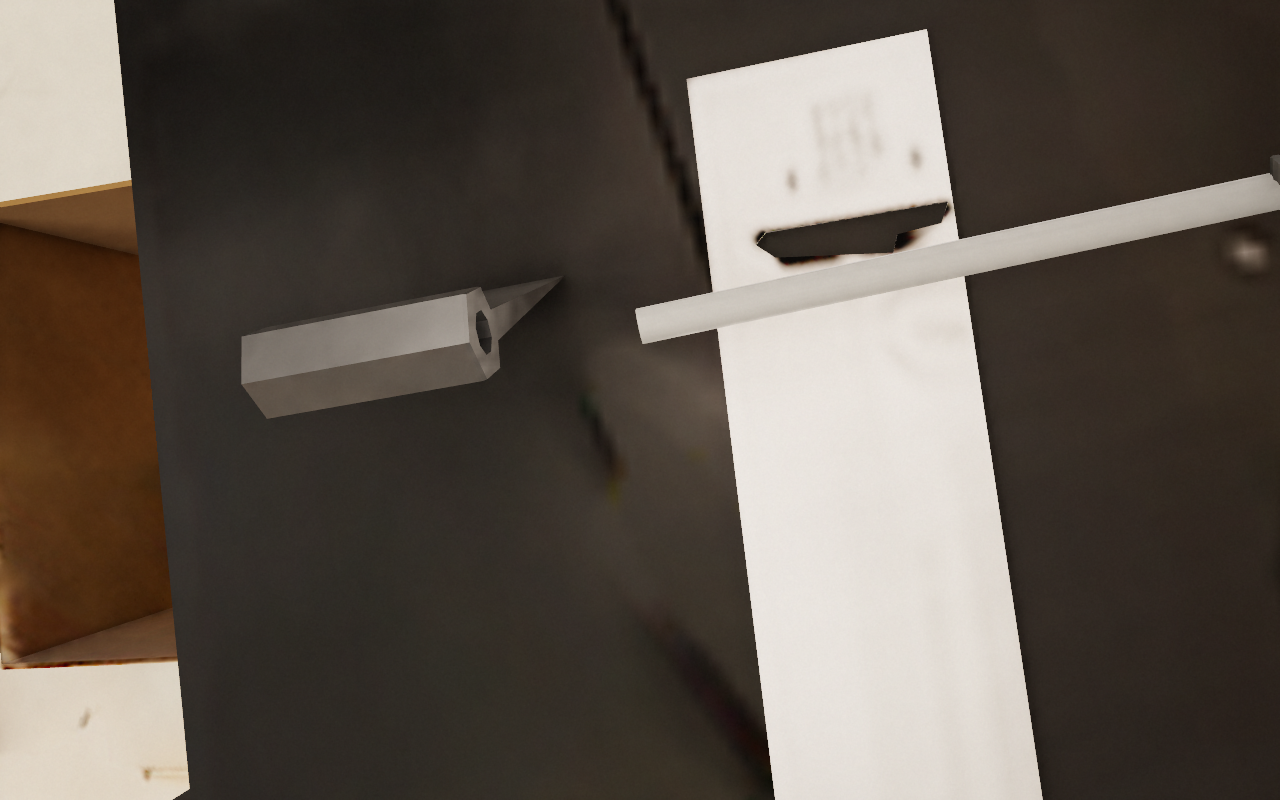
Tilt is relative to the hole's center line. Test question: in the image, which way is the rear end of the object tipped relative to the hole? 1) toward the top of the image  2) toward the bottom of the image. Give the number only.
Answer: 1
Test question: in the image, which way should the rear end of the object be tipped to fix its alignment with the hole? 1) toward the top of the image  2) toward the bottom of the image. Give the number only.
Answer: 2
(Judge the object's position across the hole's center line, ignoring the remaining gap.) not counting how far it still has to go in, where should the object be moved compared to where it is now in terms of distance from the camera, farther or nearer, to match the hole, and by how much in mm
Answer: farther, 9.2 mm
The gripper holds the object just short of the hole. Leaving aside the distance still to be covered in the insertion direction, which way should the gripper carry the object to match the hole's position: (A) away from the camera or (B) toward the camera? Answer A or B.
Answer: A
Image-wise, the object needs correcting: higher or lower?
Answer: Higher
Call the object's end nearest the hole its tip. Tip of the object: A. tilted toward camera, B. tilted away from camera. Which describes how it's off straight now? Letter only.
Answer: A
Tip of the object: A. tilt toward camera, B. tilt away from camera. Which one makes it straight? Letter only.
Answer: B
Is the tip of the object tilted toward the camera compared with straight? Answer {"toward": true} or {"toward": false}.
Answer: {"toward": true}
